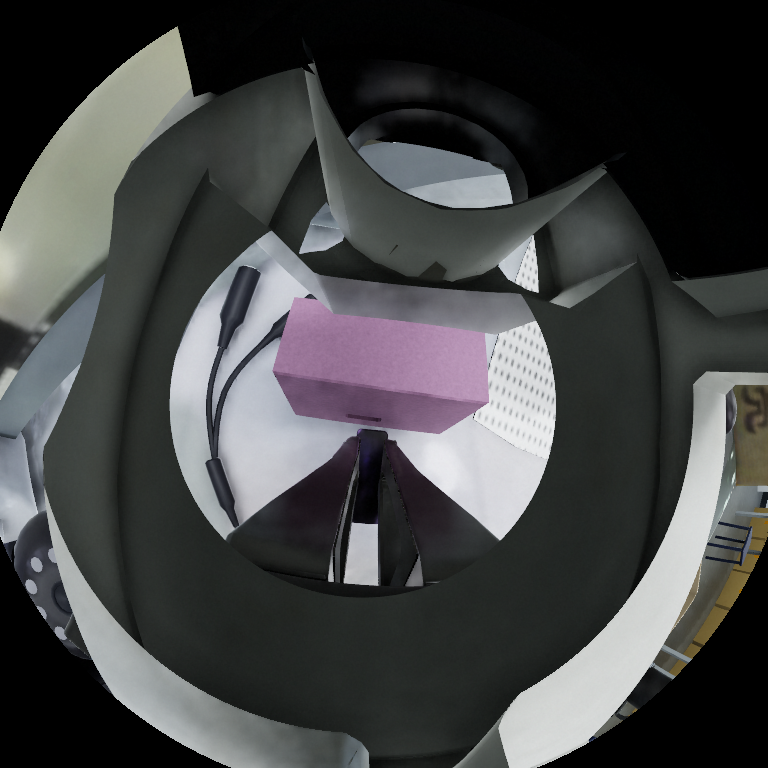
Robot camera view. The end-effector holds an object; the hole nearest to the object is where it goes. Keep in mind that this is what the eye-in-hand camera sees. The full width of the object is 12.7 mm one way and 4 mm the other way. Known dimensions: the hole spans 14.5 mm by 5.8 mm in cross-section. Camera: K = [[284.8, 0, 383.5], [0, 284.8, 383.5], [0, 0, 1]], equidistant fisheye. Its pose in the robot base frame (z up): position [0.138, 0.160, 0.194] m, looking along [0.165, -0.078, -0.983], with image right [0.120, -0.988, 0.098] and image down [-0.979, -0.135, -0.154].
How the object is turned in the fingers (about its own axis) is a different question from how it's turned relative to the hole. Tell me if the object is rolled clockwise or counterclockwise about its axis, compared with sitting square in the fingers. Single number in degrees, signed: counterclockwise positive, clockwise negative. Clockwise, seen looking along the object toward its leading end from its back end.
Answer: -1
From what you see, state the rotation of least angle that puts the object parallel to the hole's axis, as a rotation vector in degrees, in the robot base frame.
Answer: [0, 9, -1]
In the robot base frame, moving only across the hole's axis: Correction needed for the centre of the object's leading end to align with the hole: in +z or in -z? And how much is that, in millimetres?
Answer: 1.6 mm +z
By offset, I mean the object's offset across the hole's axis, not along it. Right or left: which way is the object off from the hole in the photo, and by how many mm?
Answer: Right, 4.4 mm
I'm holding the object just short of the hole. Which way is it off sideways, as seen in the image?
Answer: Right.
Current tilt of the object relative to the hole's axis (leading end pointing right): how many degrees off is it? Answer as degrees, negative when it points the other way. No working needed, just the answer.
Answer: -1
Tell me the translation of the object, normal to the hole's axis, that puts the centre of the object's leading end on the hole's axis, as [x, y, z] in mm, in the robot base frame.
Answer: [0.4, 4.4, 1.6]
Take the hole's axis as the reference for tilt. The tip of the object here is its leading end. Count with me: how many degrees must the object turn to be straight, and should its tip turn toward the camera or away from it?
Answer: 9 degrees, away from the camera.
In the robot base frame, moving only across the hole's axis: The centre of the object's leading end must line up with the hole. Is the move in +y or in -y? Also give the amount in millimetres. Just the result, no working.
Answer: 4.4 mm +y
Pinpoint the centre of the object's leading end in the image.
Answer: x=372, y=429
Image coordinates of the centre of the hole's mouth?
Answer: x=363, y=417
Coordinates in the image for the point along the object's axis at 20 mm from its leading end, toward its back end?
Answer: x=368, y=478
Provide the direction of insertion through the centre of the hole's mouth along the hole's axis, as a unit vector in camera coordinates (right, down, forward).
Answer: [0.10, -0.92, 0.38]
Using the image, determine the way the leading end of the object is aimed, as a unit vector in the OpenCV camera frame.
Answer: [0.09, -0.97, 0.22]
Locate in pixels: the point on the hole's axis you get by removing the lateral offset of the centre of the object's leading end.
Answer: x=362, y=427
